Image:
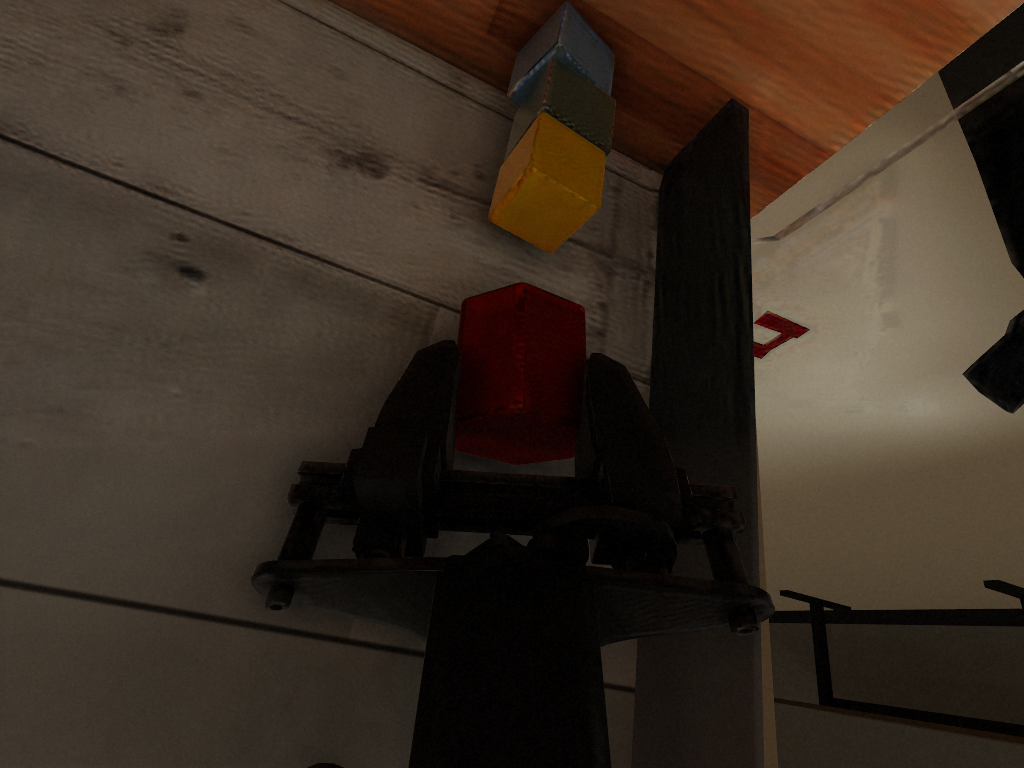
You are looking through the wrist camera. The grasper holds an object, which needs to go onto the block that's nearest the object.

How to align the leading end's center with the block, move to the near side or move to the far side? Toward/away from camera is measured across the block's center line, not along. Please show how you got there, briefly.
Leading end at [521, 322], block at [541, 215]
Gap along the axis ≈ 41.7 mm
Pushed straight on, it lands at [539, 226]
Its miss has a component of 10.7 px to the far side
Scale that way ≈ 2.1 px/mm
Offset = 10.7 / 2.1 = 5.1 mm
=> Near side
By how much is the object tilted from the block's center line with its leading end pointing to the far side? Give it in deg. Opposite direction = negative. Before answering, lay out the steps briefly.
If it were straight, the object would be seen about 56° from end-on
It's seen about 55° from end-on
Its back end leans 56 - 55 = 1° to the near side, so its leading end points to the far side
=> 1
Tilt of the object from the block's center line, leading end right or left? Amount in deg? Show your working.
Leading end at [521, 322]
30 mm back along its center line: [518, 407]
If it were straight, that would be at [506, 406]
The difference has a component of 11.5 px right
At about 3.41 px/mm, that's 11.5 / 3.41 = 3.4 mm
Its back end leans asin(3.4 / 30) = 7° that way, so its leading end points left
=> Left, 7 degrees
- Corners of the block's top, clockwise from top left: [528, 167], [599, 210], [552, 255], [487, 221]
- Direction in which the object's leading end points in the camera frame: [0.04, -0.88, 0.47]
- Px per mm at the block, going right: 2.9
